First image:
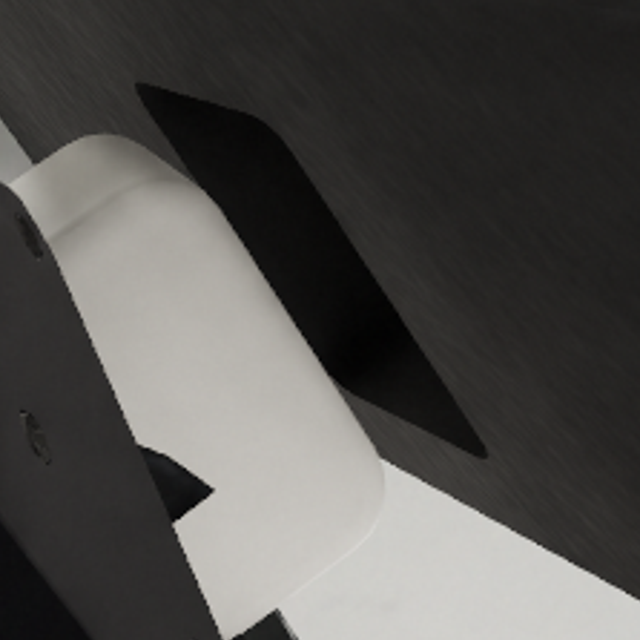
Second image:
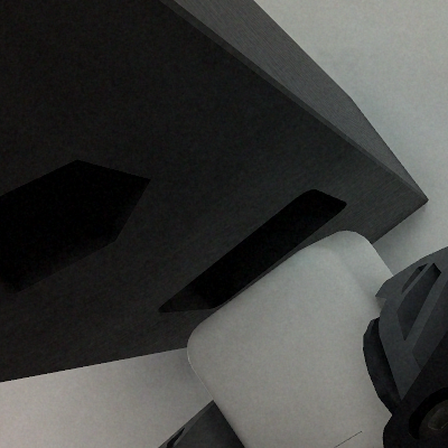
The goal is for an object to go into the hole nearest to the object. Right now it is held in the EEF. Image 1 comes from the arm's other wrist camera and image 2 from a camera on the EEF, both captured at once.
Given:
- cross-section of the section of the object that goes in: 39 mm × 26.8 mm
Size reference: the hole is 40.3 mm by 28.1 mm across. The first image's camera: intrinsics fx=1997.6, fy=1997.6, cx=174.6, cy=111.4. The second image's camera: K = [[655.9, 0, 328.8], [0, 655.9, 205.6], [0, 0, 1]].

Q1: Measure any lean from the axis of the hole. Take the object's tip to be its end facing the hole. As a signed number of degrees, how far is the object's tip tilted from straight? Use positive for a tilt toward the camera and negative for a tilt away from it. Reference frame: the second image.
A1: +10°

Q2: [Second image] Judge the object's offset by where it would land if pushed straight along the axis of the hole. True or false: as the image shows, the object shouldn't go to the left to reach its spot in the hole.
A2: True

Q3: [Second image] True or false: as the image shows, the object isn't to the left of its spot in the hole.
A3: False

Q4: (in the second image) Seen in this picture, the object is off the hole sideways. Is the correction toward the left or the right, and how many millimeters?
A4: Toward the right, 1 mm
